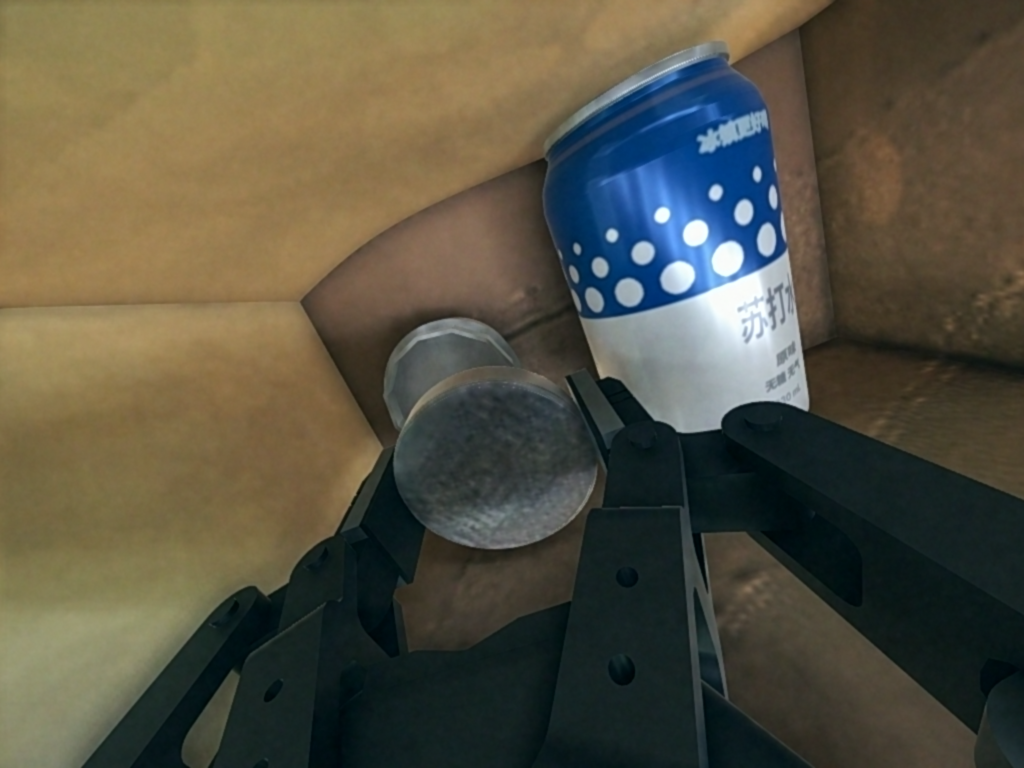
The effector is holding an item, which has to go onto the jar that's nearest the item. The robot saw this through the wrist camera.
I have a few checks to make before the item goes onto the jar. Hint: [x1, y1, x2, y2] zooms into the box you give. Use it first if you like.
[290, 270, 690, 670]
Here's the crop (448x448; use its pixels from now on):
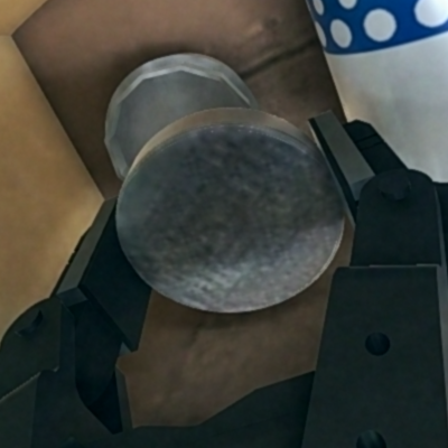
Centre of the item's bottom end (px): (231, 203)
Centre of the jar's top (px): (182, 142)
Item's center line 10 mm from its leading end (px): (231, 226)
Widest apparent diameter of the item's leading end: 208 px
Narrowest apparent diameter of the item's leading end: 176 px
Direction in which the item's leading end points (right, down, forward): [-0.04, -0.39, 0.92]
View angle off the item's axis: 33.7°
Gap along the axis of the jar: 26.7 mm
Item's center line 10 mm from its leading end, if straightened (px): (232, 223)
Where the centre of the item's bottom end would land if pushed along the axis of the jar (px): (230, 164)

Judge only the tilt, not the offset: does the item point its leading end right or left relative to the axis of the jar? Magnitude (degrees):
Right, 0.2°

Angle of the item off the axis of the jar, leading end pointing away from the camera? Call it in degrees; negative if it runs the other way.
-4.9

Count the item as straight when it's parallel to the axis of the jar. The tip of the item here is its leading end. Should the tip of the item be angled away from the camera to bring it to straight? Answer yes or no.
yes

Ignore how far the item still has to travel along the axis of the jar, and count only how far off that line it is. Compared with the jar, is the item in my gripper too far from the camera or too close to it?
It's too far from the camera.

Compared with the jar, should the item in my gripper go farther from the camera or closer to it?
It should go closer to the camera.
